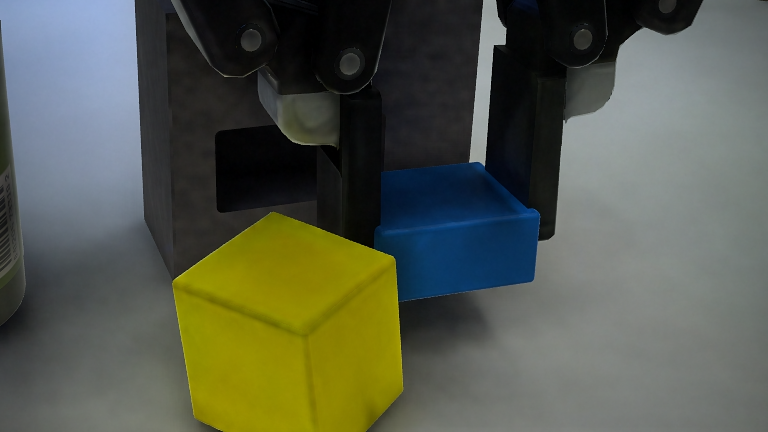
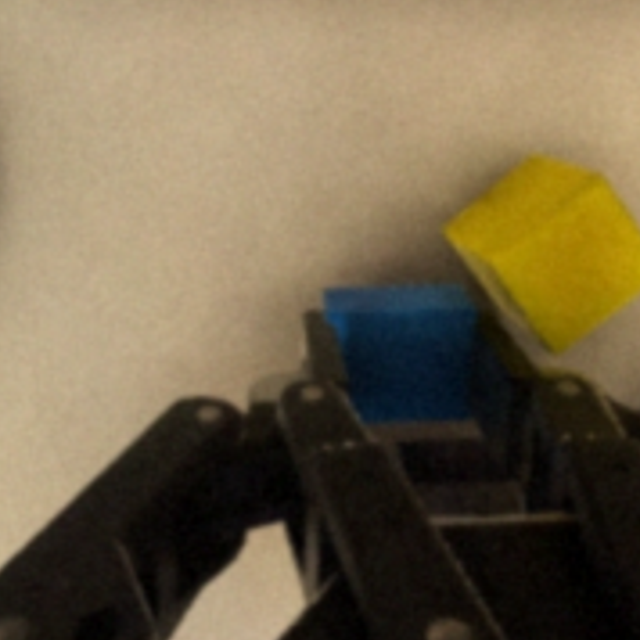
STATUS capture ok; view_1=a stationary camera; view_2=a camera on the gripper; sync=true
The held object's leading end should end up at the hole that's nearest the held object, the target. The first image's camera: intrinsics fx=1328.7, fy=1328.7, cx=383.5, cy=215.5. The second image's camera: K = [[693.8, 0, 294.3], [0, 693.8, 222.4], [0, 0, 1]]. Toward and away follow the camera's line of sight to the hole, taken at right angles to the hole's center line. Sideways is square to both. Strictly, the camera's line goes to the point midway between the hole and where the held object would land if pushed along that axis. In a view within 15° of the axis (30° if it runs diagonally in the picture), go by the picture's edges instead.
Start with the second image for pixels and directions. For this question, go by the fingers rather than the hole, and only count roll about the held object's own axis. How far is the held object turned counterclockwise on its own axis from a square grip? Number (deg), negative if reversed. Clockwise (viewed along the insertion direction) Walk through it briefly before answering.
Across its leading end, its midline runs from (325, 408) to (464, 404)
Square in the fingers, that would run from (325, 409) to (463, 403)
So it's rolled about 2° clockwise
Answer: -2
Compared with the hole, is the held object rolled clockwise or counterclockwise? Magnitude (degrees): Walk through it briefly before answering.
Across its leading end, its midline runs from (325, 408) to (464, 404)
Matched to the hole, that would run from (325, 409) to (464, 403)
So it's rolled about 1° clockwise
Answer: 1 degree clockwise
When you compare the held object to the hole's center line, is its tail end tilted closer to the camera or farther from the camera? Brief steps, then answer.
If it were straight, the held object would be seen about 63° from end-on
It's seen about 59° from end-on
Its tail end leans 63 - 59 = 4° closer to the camera, so its leading end points farther from the camera
Answer: closer
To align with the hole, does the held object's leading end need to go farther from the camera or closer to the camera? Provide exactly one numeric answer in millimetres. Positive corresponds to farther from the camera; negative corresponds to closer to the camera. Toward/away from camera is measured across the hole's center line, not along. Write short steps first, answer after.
The second image: leading end at (394, 406), hole at (480, 459)
The first image: leading end at (405, 201), hole at (302, 162)
Let g be the gap along the axis, d the offset away from the second image's camera, and s the offset to the right in the second image
s ≈ -21.0 mm
In the second image it looks 10.1 mm out along the axis: 0.86 g + 0.51 d + 0.03 s = 10.1
In the first image it looks 13.2 mm across the axis (right is positive): -0.73 d - 0.69 s = 13.2
Solving: g = 11.4 mm, d = 1.8 mm
Answer: -1.8
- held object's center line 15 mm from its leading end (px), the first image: (432, 229)
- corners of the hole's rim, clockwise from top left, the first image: (215, 131), (386, 111), (382, 191), (216, 213)
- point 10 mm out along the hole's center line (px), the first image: (316, 182)
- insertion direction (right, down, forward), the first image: [-0.36, -0.46, 0.81]
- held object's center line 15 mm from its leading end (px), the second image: (395, 352)
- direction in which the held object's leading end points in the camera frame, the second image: [0.03, 0.96, 0.28]
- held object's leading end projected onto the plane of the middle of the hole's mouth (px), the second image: (394, 448)
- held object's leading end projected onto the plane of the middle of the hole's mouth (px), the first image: (386, 178)
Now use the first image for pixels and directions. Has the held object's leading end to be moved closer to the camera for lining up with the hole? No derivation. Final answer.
yes
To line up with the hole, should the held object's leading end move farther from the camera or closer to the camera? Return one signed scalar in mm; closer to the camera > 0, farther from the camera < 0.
16.9
